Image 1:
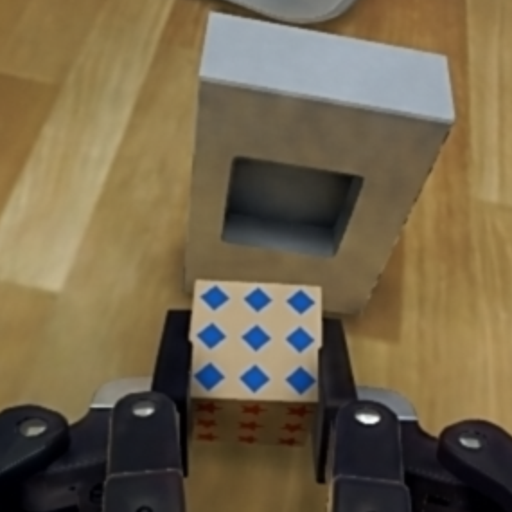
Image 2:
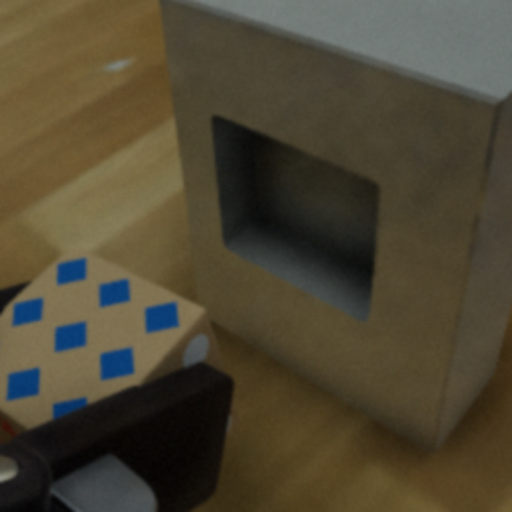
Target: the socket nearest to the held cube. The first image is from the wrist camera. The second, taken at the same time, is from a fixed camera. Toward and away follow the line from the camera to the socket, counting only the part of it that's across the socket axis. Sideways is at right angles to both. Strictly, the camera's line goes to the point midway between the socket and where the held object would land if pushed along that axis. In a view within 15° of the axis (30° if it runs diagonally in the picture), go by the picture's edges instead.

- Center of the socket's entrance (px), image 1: [288, 211]
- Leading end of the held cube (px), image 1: [256, 311]
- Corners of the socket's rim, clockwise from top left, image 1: [232, 154], [366, 176], [335, 258], [220, 242]
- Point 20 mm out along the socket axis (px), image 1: [285, 270]
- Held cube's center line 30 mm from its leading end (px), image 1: [249, 422]
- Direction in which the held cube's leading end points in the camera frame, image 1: [0.04, -0.89, 0.46]
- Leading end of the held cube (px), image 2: [161, 330]
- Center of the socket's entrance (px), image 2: [290, 220]
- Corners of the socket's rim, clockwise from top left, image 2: [210, 112], [380, 183], [369, 325], [223, 247]
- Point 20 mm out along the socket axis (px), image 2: [218, 286]
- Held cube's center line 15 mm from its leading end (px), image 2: [100, 392]
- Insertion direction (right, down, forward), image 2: [0.68, -0.56, 0.48]
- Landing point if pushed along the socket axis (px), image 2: [265, 234]
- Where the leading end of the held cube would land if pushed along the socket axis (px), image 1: [263, 225]

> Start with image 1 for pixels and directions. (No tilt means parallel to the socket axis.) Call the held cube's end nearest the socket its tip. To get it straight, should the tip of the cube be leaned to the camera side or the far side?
Lean it 5° to the far side.

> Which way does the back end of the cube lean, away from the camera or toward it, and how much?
Away from the camera, 5 degrees.

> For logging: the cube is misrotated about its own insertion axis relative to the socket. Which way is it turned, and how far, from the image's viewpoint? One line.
counterclockwise 5 degrees

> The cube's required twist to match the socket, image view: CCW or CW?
CW

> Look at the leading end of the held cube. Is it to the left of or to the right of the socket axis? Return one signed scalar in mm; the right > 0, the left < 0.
-7

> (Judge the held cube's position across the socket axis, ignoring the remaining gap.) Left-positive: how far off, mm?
7 mm

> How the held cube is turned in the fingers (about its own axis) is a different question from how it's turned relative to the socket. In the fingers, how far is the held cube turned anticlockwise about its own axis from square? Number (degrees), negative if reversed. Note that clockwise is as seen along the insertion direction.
-1

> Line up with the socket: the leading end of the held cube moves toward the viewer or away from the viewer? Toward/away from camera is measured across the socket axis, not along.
Toward

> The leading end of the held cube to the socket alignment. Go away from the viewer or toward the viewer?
Toward
